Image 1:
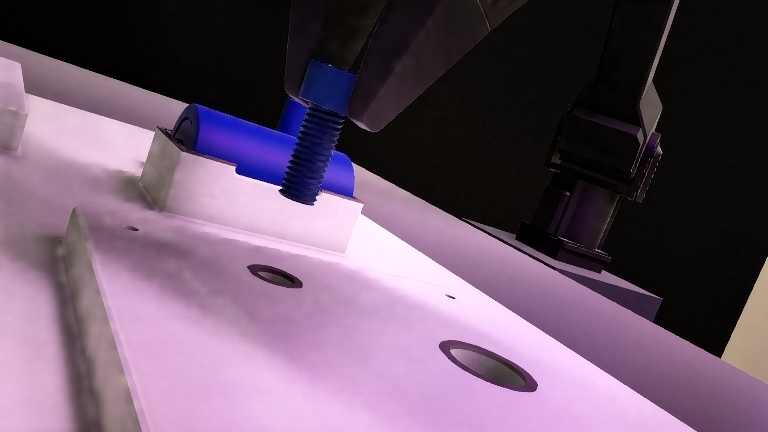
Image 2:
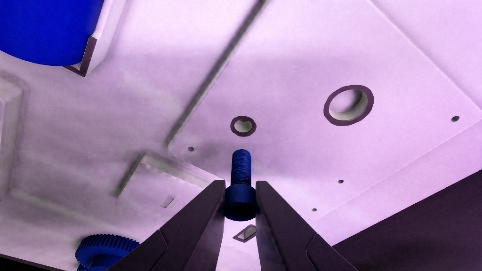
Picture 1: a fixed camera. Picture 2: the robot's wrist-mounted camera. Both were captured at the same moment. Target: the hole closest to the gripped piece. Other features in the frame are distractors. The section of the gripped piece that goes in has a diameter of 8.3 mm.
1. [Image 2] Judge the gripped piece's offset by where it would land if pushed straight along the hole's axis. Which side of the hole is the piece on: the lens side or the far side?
the far side

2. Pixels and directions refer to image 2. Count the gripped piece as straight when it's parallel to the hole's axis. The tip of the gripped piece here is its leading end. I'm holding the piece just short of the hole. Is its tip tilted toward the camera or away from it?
Toward the camera.

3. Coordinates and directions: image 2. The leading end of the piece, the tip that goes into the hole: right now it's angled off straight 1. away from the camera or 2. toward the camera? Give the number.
2
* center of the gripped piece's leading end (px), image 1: (296, 198)
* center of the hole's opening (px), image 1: (275, 276)
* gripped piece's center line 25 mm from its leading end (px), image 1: (336, 85)
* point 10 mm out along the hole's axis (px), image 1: (291, 233)
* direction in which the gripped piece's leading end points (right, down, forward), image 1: [-0.35, 0.92, 0.16]
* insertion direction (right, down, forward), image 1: [-0.35, 0.93, 0.13]
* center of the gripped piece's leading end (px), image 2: (241, 155)
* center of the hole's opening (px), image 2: (243, 126)
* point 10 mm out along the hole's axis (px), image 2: (242, 139)
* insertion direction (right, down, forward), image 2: [0.03, -0.63, 0.77]
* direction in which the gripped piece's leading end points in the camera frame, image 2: [0.02, -0.66, 0.75]
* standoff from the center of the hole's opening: 17.9 mm
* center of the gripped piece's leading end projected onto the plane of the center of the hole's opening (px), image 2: (242, 130)
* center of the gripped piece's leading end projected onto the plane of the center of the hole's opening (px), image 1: (268, 276)
